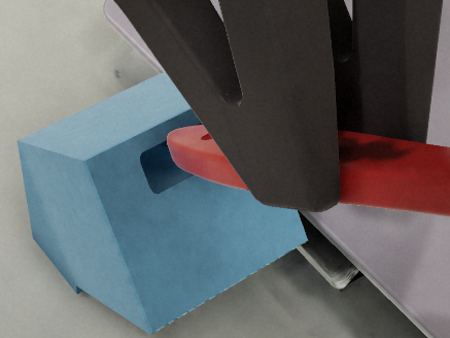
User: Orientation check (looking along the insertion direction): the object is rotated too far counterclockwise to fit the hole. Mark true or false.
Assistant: False
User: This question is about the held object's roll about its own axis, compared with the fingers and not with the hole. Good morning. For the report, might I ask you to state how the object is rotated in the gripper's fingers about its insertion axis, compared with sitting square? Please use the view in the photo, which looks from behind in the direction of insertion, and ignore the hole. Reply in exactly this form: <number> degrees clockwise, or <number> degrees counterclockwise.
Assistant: 3 degrees counterclockwise
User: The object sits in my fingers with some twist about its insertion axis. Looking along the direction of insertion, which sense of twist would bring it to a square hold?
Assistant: Clockwise
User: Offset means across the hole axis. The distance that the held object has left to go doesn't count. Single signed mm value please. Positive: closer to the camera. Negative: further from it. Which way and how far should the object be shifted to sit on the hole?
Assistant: -3.0
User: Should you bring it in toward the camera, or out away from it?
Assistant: Out away from it
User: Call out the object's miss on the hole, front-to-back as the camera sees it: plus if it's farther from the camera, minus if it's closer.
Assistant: -3.0 mm
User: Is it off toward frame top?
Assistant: Yes
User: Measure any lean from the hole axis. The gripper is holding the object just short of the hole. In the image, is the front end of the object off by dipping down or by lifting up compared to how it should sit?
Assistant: down
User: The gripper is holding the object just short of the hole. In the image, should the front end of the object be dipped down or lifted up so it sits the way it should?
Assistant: up
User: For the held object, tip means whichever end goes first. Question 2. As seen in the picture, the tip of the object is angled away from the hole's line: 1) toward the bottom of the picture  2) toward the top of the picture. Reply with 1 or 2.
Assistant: 1
